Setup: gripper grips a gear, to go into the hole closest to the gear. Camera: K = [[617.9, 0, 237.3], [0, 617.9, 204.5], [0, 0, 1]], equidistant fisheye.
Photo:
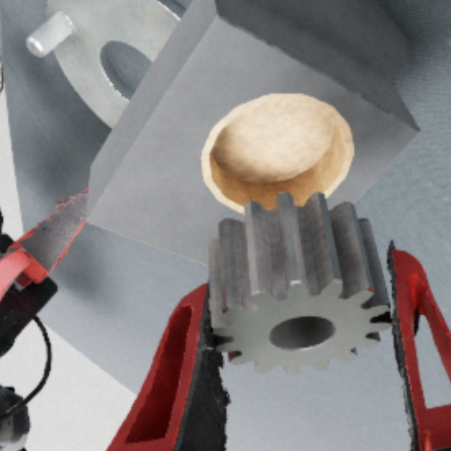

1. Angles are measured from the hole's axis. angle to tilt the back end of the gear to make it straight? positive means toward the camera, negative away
+5°
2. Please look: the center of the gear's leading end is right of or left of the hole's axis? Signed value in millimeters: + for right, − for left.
-3.0
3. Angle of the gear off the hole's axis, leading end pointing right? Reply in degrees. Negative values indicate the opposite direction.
+5
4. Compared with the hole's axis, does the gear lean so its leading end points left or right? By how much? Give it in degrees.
5° right
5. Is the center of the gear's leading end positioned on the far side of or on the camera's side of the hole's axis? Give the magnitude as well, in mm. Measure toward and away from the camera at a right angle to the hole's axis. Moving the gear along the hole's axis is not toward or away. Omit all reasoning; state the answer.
7.8 mm to the camera's side
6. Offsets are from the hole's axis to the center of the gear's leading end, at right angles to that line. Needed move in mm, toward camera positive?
-7.8 mm
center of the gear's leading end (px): (290, 247)
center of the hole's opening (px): (278, 159)
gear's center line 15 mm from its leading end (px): (297, 296)
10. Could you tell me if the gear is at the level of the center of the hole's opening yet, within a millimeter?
no
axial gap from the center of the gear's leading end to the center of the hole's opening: 45.3 mm
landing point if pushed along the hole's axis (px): (264, 143)
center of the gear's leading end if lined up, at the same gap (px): (306, 264)
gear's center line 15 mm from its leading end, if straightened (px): (301, 292)
